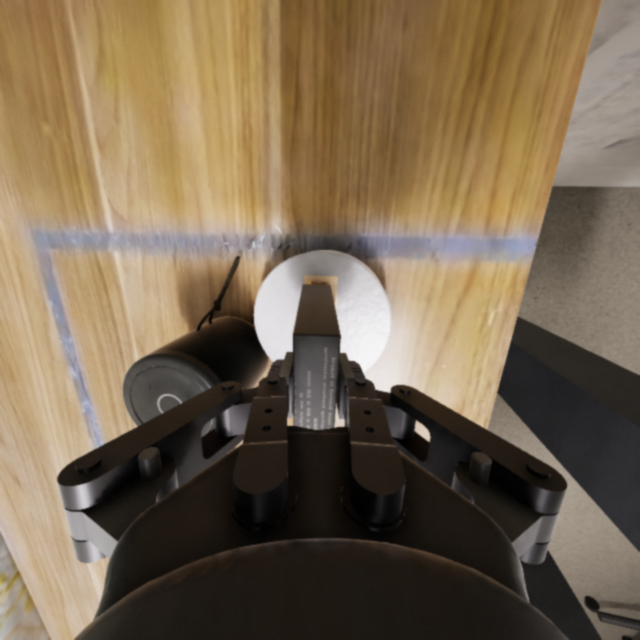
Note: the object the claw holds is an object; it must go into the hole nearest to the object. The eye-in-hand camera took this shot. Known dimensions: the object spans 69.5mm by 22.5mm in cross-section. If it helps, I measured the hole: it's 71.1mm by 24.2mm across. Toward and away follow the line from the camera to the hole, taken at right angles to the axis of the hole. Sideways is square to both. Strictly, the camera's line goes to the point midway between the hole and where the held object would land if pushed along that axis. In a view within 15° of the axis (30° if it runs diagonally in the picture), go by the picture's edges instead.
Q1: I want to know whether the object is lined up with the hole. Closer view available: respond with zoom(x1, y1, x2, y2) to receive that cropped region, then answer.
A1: zoom(220, 240, 400, 420)
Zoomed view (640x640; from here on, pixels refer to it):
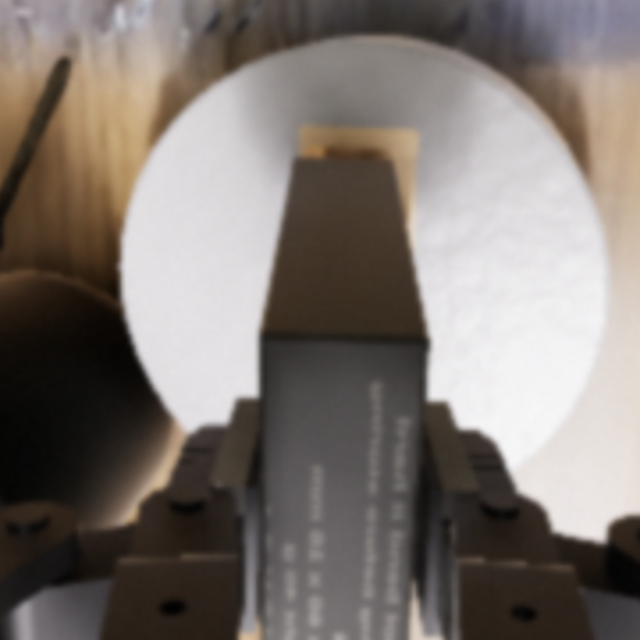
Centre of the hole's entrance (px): [355, 296]
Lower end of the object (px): [339, 301]
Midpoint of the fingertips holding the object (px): [341, 468]
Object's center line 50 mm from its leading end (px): [338, 408]
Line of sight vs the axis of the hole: 20°
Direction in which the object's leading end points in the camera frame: [-0.01, -0.38, 0.93]
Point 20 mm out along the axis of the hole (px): [342, 323]
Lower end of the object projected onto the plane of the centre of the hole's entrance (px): [343, 294]
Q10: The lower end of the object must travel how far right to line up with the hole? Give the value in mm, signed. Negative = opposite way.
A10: +2.8
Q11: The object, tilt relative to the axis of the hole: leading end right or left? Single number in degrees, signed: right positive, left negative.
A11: -11
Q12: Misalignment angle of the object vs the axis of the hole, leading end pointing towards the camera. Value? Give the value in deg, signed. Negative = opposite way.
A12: +1
